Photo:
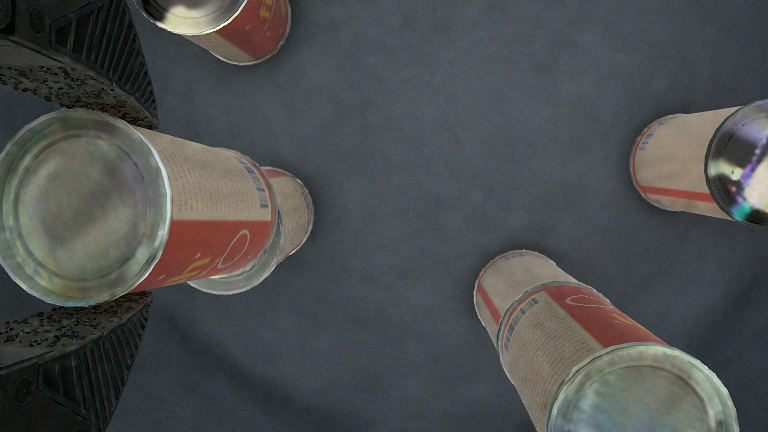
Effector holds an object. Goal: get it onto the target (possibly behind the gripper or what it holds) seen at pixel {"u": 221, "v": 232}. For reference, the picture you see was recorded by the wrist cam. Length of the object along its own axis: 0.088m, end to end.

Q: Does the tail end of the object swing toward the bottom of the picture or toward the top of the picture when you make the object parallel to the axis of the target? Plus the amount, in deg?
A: 8° down
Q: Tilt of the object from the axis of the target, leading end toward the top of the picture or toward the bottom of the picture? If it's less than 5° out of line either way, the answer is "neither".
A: down
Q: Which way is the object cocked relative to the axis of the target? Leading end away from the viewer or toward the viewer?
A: toward
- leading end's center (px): (216, 212)
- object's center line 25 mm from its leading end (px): (186, 211)
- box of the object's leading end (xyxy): [155, 148, 278, 277]
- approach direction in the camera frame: [0.03, -0.09, 1.00]
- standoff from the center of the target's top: 6.6 mm
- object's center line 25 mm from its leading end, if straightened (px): (195, 218)
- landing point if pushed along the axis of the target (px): (220, 211)
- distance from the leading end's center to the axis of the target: 8.7 mm
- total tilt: 9°
